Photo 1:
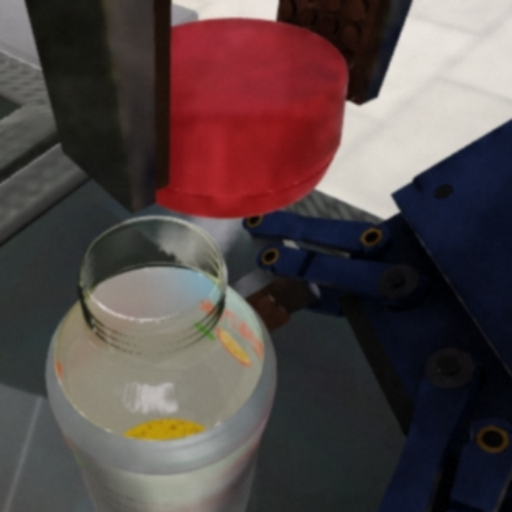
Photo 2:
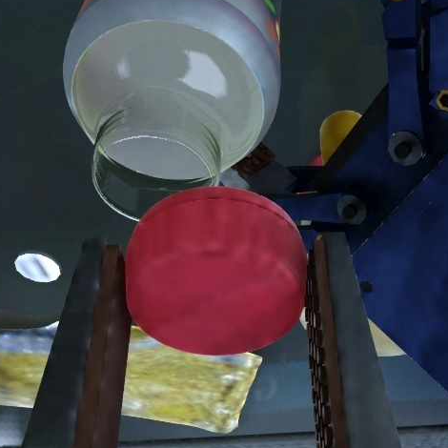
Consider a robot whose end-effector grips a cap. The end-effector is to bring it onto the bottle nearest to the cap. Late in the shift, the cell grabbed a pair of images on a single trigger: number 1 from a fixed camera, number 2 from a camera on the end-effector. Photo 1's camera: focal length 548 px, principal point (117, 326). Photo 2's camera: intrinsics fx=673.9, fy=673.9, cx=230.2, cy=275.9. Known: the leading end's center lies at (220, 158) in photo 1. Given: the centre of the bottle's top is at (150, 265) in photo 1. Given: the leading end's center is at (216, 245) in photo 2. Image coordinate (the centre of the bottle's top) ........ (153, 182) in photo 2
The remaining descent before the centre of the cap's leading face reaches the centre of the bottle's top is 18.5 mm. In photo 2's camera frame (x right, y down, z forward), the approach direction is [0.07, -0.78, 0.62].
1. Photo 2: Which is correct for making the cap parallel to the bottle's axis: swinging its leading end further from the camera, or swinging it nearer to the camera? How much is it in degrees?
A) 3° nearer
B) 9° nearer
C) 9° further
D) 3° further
A
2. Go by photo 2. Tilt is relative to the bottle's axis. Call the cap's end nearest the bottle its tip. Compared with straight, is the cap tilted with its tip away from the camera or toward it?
It's tilted with its tip away from the camera.
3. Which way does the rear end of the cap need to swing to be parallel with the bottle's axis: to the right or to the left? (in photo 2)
Left
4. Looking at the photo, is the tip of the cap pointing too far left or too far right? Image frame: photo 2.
It's pointing too far left.
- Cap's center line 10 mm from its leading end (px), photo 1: (225, 107)
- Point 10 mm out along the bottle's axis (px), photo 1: (146, 229)
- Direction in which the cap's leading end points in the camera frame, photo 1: [0.07, 0.64, 0.76]
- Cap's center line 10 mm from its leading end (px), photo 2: (216, 279)
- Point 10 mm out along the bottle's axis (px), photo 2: (147, 212)
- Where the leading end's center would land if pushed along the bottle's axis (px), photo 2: (222, 187)
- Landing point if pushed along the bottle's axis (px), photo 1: (217, 231)
